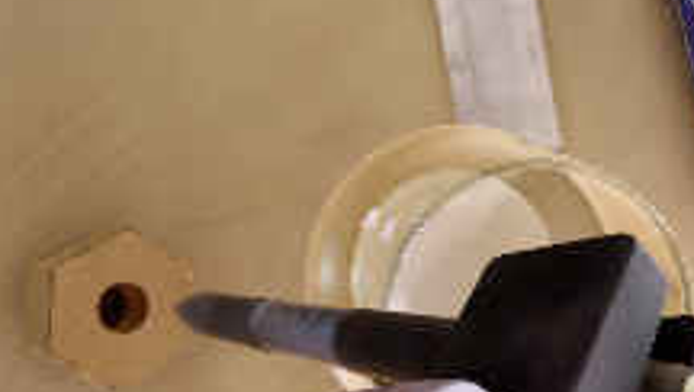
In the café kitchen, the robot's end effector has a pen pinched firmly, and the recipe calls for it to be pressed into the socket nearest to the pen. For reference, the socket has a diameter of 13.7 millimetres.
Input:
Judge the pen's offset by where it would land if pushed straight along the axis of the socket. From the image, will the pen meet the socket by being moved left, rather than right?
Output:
Yes
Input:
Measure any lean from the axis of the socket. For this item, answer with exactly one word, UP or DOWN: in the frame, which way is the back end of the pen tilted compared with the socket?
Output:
DOWN
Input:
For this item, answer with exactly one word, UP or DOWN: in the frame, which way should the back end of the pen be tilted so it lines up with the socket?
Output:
UP
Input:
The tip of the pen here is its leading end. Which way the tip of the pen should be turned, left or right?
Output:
It should be turned to the right.
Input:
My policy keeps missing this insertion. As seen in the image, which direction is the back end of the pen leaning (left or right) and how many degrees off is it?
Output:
Right, 2 degrees
